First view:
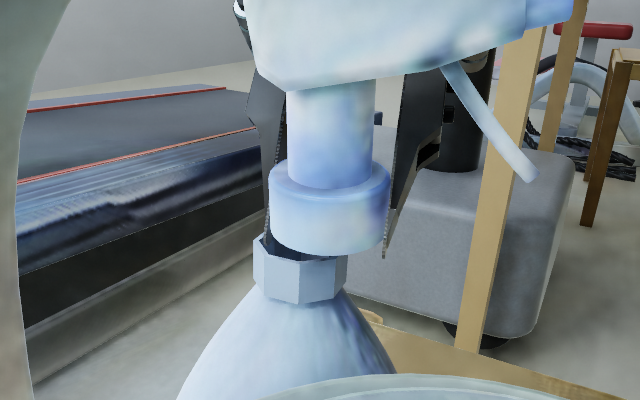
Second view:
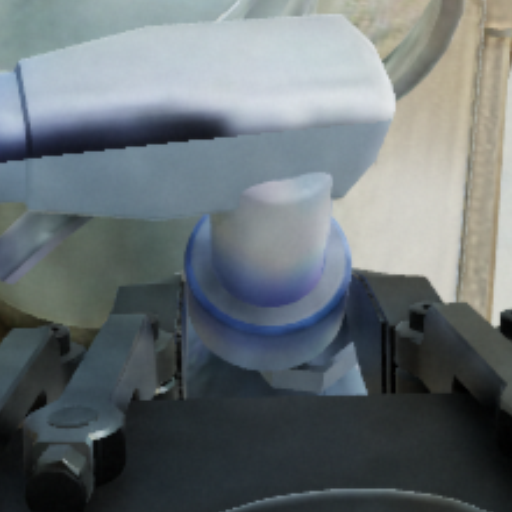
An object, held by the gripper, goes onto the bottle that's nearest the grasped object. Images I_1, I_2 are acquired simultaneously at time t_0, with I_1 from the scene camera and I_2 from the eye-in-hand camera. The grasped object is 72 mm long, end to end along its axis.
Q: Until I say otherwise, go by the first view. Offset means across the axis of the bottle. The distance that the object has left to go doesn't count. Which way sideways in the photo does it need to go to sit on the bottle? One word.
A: left
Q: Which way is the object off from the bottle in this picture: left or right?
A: right
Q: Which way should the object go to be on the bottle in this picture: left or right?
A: left
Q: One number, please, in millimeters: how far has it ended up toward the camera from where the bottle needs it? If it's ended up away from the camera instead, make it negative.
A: +2.5 mm
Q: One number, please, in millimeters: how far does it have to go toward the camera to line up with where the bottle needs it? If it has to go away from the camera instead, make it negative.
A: -2.5 mm
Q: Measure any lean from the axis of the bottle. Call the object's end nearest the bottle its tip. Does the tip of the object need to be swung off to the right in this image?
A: No.
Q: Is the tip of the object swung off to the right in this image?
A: Yes.
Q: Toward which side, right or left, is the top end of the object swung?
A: left
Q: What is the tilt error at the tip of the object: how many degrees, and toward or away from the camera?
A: 4.9° away from the camera
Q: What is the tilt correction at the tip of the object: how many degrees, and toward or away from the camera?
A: 4.9° toward the camera
